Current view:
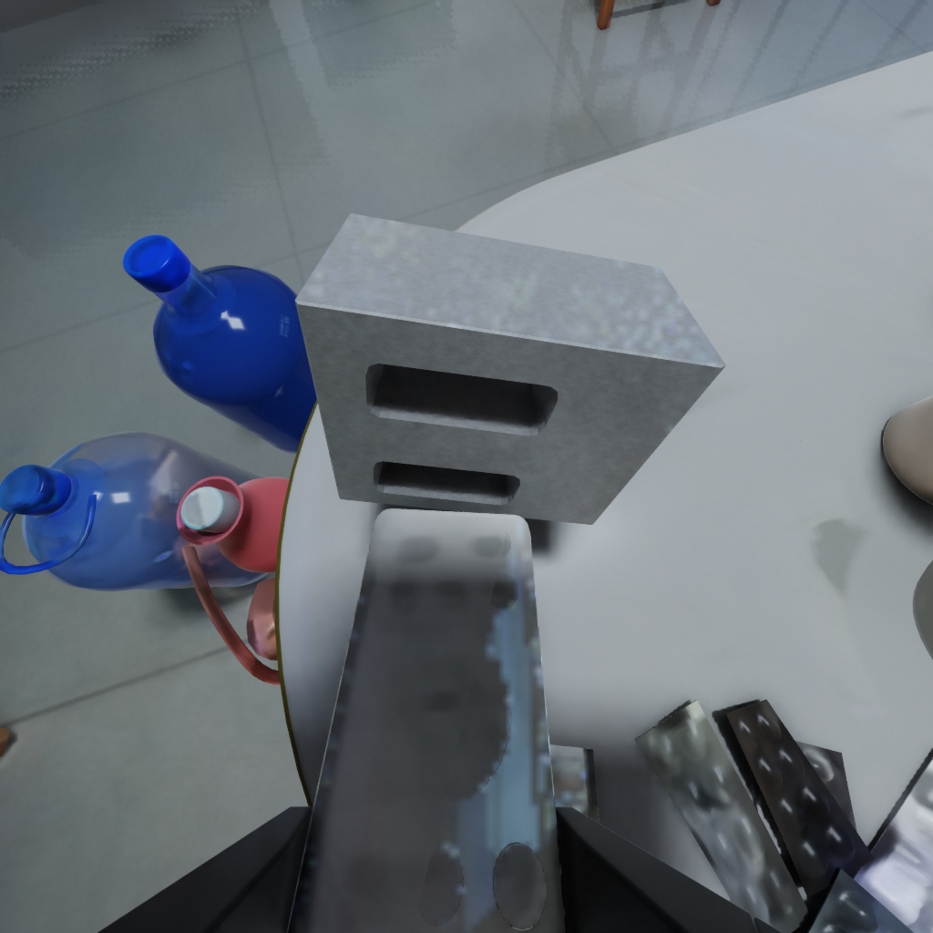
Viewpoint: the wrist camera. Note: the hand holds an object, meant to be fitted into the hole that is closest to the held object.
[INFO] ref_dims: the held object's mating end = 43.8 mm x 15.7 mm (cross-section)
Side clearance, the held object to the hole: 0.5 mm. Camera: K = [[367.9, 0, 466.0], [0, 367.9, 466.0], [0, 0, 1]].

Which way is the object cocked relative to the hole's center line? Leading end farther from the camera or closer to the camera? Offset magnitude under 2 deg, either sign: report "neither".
neither
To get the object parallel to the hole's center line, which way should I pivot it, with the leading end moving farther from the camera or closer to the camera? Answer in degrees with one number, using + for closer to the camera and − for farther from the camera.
+1
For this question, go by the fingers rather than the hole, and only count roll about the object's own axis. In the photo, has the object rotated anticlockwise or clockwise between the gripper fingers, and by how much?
It has rotated 5° anticlockwise between the fingers.
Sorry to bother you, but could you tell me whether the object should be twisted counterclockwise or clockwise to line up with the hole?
Clockwise
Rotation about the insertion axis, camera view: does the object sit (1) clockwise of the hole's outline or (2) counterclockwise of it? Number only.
2
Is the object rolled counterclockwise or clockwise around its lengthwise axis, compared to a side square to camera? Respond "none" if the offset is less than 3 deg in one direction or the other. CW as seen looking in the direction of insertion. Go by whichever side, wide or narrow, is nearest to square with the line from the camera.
none
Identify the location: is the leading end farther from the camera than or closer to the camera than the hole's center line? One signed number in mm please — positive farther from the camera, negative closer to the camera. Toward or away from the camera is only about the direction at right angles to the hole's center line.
+1.5
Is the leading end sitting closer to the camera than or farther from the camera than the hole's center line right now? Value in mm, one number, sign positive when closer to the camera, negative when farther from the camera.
-1.5
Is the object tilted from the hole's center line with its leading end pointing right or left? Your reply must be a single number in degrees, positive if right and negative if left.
0
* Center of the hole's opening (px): (446, 484)
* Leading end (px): (452, 521)
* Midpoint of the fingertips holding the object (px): (423, 844)
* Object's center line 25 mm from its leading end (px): (447, 607)
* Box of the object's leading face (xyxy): [380, 504, 524, 535]
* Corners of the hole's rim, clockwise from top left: (371, 459), (523, 476), (510, 506), (374, 491)
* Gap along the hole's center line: 11.9 mm
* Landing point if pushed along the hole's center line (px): (454, 487)
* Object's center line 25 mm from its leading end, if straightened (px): (447, 607)
